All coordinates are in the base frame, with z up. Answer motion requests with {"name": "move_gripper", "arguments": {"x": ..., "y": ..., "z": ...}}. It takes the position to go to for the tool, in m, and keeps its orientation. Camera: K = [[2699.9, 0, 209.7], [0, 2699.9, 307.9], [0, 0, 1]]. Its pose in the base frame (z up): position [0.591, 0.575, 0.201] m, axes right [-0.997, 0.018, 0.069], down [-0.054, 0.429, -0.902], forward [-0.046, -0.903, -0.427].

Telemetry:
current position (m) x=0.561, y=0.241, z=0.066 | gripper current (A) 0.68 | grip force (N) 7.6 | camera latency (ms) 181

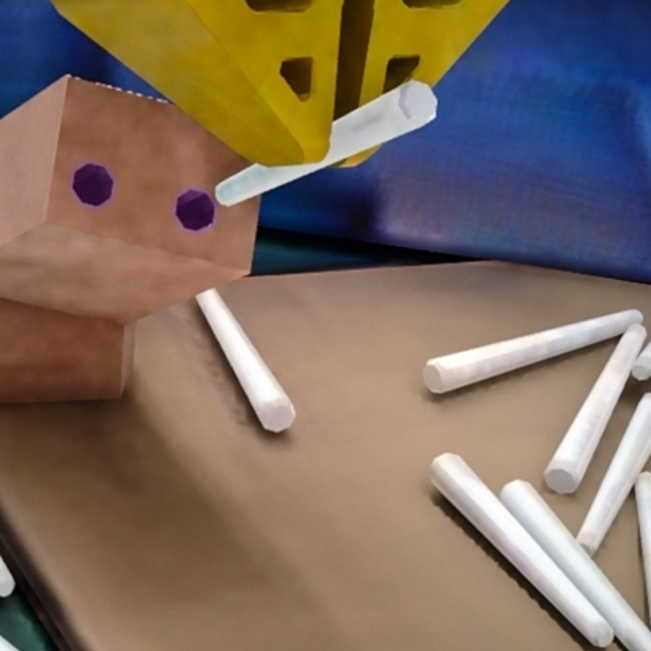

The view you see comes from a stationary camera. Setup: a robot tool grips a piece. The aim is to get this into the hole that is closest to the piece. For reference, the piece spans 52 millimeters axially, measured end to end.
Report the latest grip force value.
7.6 N

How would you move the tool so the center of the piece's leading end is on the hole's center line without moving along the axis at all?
{"name": "move_gripper", "arguments": {"x": 0.561, "y": 0.241, "z": 0.066}}

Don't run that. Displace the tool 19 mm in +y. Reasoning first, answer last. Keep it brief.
Now at x=0.561, y=0.241, z=0.066
Move by x=0.000, y=0.019, z=0.000
x: 0.561 + 0.000 = 0.561
y: 0.241 + 0.019 = 0.260
z: 0.066 + 0.000 = 0.066
So: {"name": "move_gripper", "arguments": {"x": 0.561, "y": 0.260, "z": 0.066}}
